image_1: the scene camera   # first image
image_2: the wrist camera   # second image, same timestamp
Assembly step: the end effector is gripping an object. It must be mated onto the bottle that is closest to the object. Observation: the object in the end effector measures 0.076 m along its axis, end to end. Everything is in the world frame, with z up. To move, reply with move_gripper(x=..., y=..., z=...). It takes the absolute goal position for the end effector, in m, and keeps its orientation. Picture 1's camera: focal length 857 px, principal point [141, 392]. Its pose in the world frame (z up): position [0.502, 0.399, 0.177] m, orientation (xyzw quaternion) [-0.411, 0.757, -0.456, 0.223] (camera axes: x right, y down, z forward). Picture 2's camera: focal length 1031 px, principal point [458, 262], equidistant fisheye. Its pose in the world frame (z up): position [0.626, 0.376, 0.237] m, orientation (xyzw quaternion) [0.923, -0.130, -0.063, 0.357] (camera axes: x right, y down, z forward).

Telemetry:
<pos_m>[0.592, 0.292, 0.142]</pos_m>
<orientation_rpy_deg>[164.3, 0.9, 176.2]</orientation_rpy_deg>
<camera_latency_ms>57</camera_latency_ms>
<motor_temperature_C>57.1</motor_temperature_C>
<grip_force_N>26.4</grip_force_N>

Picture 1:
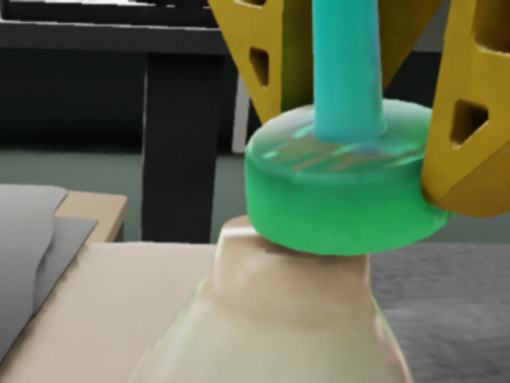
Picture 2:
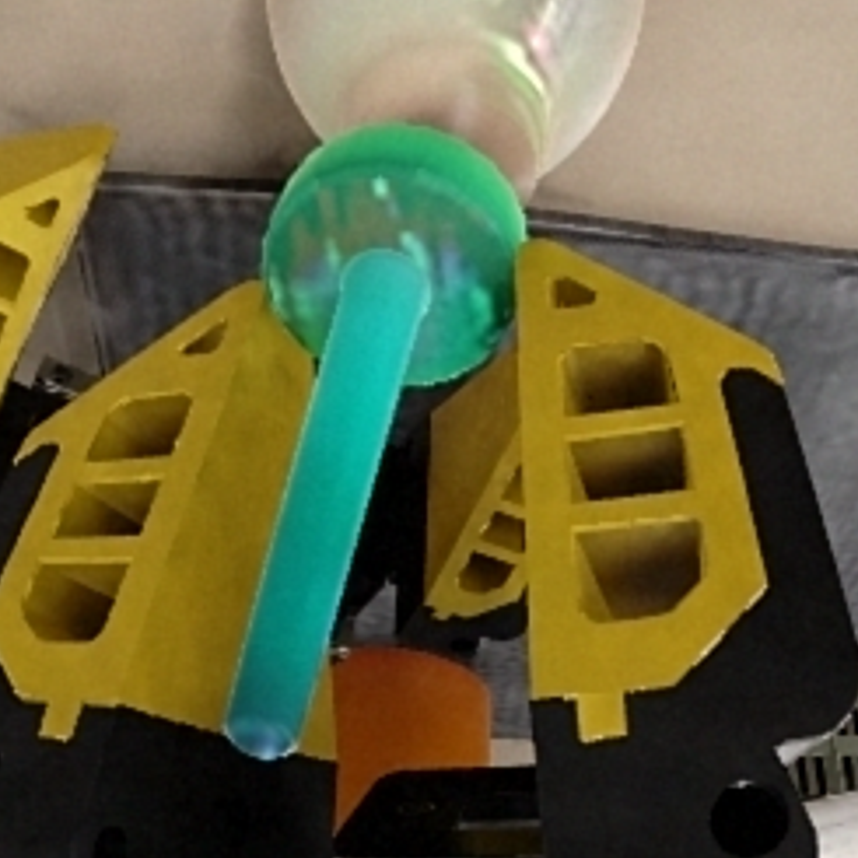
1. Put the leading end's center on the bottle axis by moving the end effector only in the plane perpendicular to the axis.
move_gripper(x=0.599, y=0.296, z=0.142)
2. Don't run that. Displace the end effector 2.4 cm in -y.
move_gripper(x=0.592, y=0.268, z=0.142)
